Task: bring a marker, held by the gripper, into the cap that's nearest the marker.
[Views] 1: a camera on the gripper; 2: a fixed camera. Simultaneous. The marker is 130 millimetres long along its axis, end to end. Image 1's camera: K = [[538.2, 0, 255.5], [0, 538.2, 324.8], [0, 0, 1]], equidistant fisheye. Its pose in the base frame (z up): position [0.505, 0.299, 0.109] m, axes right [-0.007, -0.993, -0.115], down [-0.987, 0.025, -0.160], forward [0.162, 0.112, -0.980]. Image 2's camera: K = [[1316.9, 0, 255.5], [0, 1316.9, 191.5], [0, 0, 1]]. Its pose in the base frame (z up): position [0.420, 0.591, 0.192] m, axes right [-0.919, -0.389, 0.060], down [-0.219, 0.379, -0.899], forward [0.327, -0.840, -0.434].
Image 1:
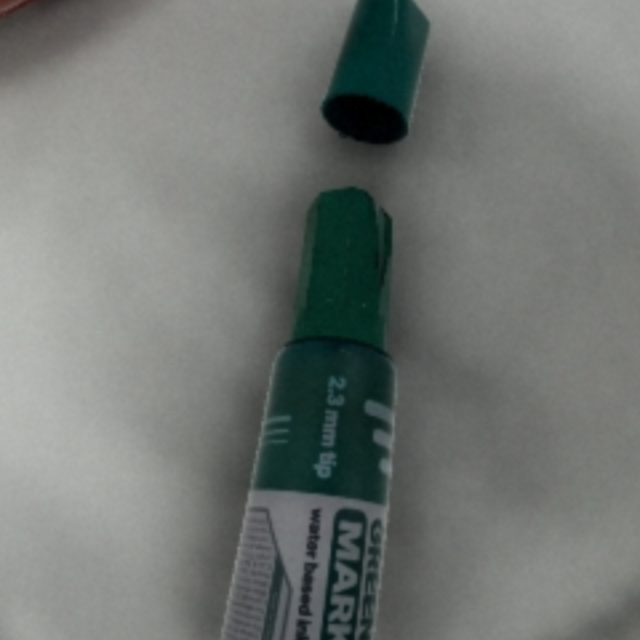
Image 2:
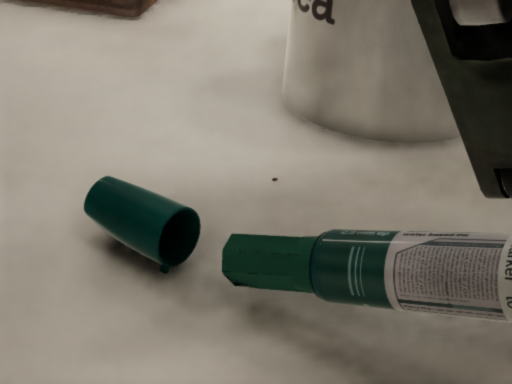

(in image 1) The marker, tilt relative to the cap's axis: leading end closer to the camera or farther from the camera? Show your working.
If it were straight, the marker would be seen about 69° from end-on
It's seen about 54° from end-on
Its rear end leans 69 - 54 = 15° closer to the camera, so its leading end points farther from the camera
So: Farther
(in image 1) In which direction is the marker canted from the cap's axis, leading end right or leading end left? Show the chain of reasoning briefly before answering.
Leading end at (350, 213)
50 mm back along its center line: (319, 494)
If it were straight, that would be at (266, 481)
The difference has a component of 49.0 px right
At about 6.25 px/mm, that's 49.0 / 6.25 = 7.8 mm
Its rear end leans asin(7.8 / 50) = 9° that way, so its leading end points left
So: Left
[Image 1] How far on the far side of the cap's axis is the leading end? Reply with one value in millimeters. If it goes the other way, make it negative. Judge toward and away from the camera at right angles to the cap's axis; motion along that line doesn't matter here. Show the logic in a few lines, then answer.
Image 1: leading end at (350, 213), cap at (363, 120)
Image 2: leading end at (236, 259), cap at (178, 237)
Let g be the gap along the axis, d the offset away from image 1's camera, and s the offset to the right in image 1
s ≈ 2.5 mm
In image 1 it looks 17.1 mm out along the axis: 0.86 g + 0.52 d - 0.01 s = 17.1
In image 2 it looks -1.4 mm across the axis (down is positive): 0.85 d - 0.53 s = -1.4
Solving: g = 20.0 mm, d = -0.1 mm
So: -0.1
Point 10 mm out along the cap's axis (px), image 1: (351, 162)
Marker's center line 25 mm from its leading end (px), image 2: (314, 264)
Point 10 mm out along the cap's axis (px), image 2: (204, 249)
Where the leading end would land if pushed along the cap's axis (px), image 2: (185, 234)
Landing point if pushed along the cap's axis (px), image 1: (376, 123)
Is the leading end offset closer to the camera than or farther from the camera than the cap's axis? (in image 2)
Farther
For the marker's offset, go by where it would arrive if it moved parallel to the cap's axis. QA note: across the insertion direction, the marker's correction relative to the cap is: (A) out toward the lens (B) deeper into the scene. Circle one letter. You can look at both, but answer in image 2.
A
